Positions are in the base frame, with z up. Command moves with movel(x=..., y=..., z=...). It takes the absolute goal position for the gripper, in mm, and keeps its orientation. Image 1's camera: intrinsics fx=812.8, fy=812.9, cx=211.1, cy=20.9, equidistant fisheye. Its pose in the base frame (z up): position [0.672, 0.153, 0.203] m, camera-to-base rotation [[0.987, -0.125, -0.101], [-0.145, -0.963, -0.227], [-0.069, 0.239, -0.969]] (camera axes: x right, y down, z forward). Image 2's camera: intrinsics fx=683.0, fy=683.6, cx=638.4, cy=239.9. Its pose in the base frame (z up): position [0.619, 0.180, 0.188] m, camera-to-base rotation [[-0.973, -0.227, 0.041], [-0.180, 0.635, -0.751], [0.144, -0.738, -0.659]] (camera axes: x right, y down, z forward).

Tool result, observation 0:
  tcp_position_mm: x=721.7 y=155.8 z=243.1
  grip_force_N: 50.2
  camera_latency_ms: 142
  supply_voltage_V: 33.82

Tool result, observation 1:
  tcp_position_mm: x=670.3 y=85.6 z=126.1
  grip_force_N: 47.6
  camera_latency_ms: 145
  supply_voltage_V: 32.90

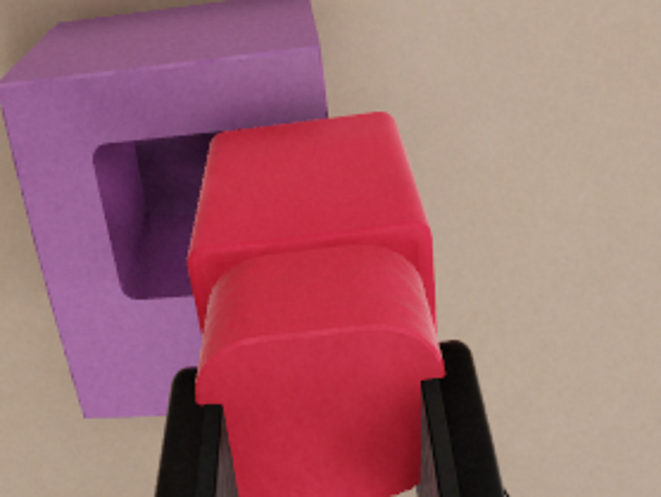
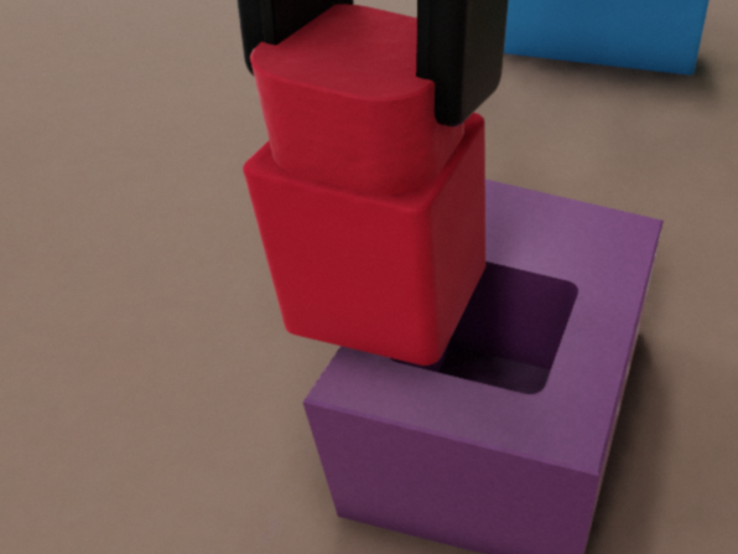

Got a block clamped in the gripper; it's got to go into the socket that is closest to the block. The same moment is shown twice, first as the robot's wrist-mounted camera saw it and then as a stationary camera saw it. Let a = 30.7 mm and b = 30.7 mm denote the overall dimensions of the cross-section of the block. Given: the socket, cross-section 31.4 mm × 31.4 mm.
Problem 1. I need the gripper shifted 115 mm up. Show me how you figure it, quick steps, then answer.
Now at x=670.3 y=85.6 z=126.1
Move by x=0.0 y=0.0 z=115.0
x: 670.3 + 0.0 = 670.3
y: 85.6 + 0.0 = 85.6
z: 126.1 + 115.0 = 241.1
Answer: movel(x=670.3, y=85.6, z=241.1)
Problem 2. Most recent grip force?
47.6 N
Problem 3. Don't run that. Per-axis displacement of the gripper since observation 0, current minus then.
x=-51.4 y=-70.2 z=-117.0
